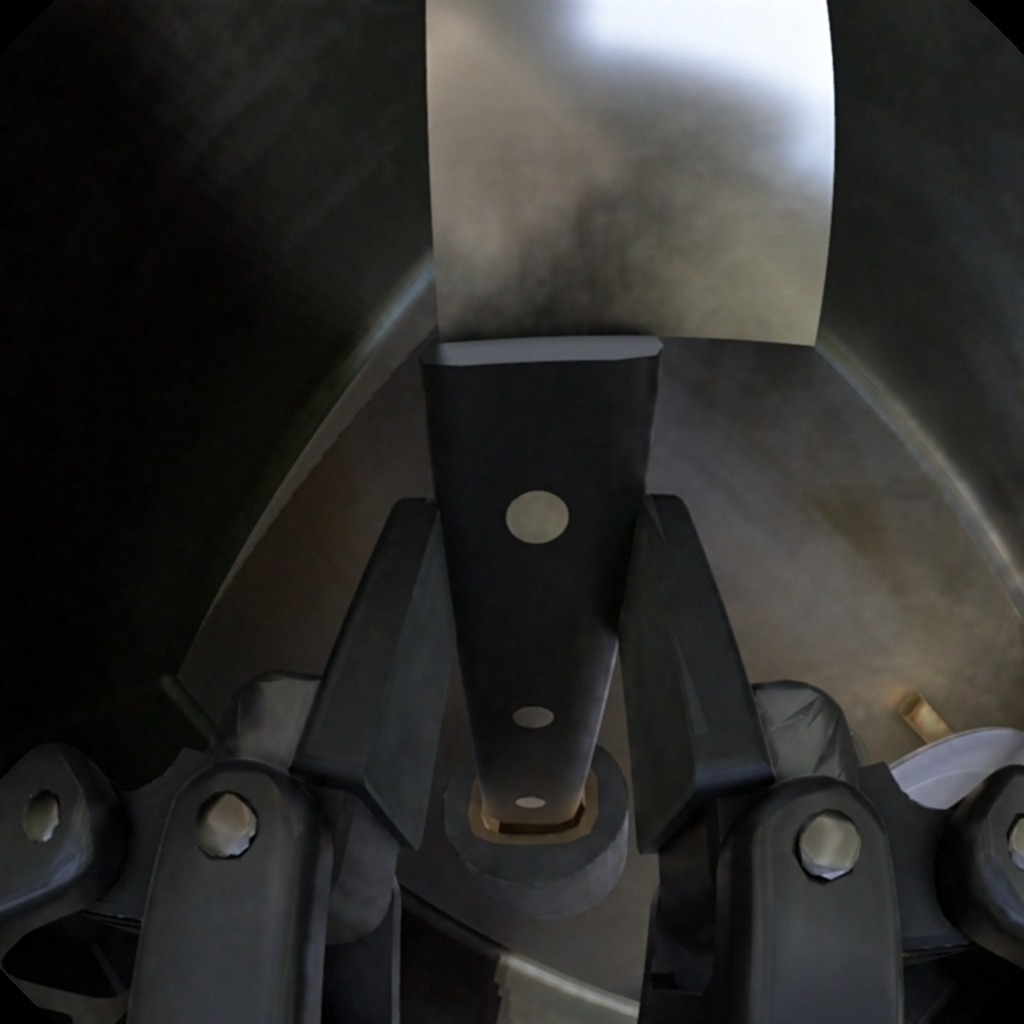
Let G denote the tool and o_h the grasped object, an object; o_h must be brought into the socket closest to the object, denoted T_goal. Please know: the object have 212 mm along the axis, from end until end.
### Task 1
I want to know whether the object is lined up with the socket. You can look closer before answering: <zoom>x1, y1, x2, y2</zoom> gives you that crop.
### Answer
<zoom>350, 430, 740, 820</zoom>
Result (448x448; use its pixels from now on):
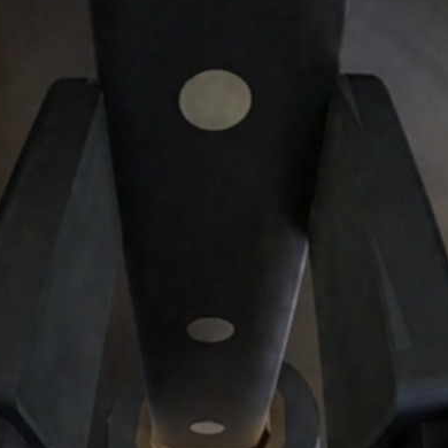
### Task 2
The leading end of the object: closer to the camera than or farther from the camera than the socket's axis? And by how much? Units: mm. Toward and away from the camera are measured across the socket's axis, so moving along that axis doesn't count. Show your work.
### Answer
Leading end at [208, 415], socket at [210, 424]
Gap along the axis ≈ 4.2 mm
Pushed straight in, it lands at [211, 422]
Its miss has a component of 0.8 px farther from the camera
Scale that way ≈ 3.36 px/mm
Offset = 0.8 / 3.36 = 0.2 mm
Final answer: 0.2 mm farther
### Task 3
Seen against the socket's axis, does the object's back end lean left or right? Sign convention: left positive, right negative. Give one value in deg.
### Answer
-7
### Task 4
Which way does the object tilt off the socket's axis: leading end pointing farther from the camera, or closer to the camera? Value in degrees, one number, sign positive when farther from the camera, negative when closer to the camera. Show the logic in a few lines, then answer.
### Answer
If it were straight, the object would be seen about 30° from end-on
It's seen about 23° from end-on
Its back end leans 30 - 23 = 7° closer to the camera, so its leading end points farther from the camera
Final answer: +7
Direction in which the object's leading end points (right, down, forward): [0.03, 0.83, 0.55]
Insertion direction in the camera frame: [0.17, 0.87, 0.45]
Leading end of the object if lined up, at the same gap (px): [207, 416]
